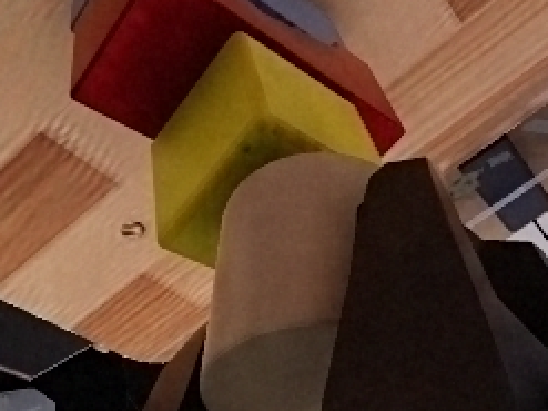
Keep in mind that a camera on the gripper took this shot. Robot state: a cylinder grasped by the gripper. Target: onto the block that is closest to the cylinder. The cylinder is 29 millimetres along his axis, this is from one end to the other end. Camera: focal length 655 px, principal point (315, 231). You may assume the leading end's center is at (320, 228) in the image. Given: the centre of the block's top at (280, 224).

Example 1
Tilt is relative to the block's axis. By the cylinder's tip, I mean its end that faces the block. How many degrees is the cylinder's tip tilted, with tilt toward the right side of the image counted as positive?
12°
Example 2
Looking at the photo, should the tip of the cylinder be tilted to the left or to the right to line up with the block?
To the left.
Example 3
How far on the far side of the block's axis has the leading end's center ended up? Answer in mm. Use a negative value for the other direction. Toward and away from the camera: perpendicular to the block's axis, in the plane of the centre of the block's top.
-4
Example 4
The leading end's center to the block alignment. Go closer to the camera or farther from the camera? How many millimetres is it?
Farther, 4 mm
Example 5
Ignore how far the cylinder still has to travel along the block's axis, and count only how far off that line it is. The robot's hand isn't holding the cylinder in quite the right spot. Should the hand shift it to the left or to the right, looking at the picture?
It should shift it to the left.
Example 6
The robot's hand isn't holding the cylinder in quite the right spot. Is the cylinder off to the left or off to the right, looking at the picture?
It's off to the right.
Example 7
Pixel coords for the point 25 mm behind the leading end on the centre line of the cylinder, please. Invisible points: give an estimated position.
(323, 370)
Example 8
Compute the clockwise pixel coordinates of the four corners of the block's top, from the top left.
(261, 120), (402, 198), (295, 304), (154, 252)
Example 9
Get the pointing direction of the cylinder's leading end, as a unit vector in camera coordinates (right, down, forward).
[-0.01, -0.69, 0.73]
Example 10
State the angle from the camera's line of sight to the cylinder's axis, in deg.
43 deg
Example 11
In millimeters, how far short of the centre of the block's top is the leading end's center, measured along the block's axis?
7 mm
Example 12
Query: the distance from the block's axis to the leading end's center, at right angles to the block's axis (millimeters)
7 mm
